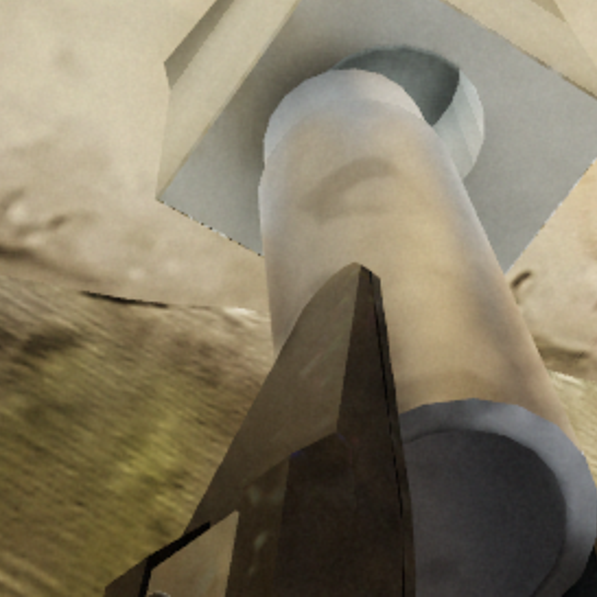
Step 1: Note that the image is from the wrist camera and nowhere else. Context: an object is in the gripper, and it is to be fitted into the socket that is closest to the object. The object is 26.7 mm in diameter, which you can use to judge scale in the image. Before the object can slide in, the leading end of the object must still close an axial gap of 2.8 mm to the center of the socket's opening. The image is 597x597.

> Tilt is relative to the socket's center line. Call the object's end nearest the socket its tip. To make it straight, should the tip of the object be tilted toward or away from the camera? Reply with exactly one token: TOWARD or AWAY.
TOWARD
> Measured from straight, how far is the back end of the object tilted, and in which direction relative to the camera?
1.7°, toward the camera
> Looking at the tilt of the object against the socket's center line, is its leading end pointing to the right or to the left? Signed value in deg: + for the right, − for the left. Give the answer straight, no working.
-2.7
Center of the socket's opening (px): (391, 132)
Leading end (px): (345, 145)
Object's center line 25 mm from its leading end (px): (367, 229)
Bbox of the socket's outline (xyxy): [296, 45, 483, 215]
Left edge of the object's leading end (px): (264, 164)
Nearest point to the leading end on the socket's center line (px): (393, 140)
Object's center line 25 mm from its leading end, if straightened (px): (359, 236)
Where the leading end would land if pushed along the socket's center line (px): (343, 136)
